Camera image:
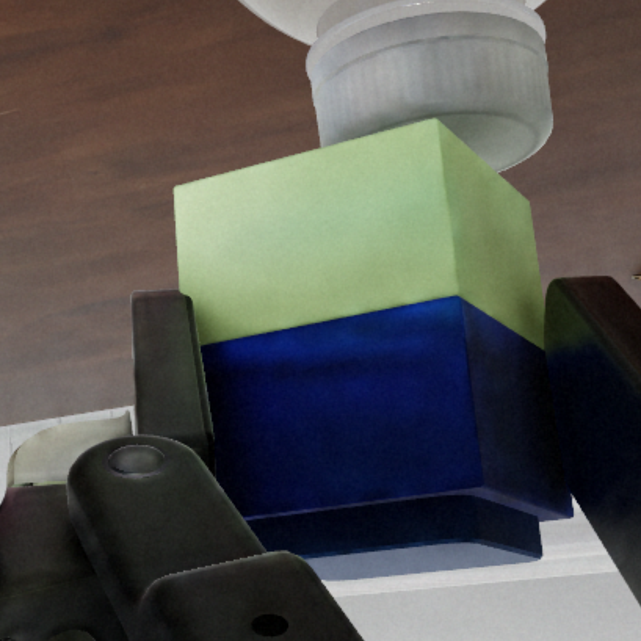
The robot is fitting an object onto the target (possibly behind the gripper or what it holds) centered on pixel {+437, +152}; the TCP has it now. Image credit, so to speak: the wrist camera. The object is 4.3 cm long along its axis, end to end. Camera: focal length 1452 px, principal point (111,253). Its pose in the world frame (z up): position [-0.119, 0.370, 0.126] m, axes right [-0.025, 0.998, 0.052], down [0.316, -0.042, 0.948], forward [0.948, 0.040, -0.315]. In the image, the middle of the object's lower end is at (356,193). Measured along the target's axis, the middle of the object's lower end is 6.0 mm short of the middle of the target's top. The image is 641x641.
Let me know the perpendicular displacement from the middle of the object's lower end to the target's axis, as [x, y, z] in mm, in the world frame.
[3.2, 11.2, 0.0]
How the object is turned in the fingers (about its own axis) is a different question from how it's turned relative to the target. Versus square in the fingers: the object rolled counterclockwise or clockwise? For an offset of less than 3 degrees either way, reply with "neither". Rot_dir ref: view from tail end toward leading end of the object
Counterclockwise
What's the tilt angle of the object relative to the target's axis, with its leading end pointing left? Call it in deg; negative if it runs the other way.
-1
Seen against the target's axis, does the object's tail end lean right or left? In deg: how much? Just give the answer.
1 degree left
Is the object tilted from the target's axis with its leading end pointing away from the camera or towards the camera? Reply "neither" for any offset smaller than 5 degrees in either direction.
neither
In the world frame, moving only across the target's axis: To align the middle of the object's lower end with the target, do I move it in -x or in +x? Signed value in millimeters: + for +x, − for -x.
3.2
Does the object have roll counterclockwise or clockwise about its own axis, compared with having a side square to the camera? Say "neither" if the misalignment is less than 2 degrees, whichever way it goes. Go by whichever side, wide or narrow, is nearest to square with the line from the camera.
Counterclockwise
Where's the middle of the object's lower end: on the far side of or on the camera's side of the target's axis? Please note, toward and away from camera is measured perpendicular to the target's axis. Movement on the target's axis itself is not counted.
Camera's side
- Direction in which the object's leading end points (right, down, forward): [-0.04, -0.95, 0.32]
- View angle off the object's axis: 70 degrees
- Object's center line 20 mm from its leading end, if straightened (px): (374,357)
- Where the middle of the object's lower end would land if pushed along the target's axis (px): (350,145)
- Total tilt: 1 degree
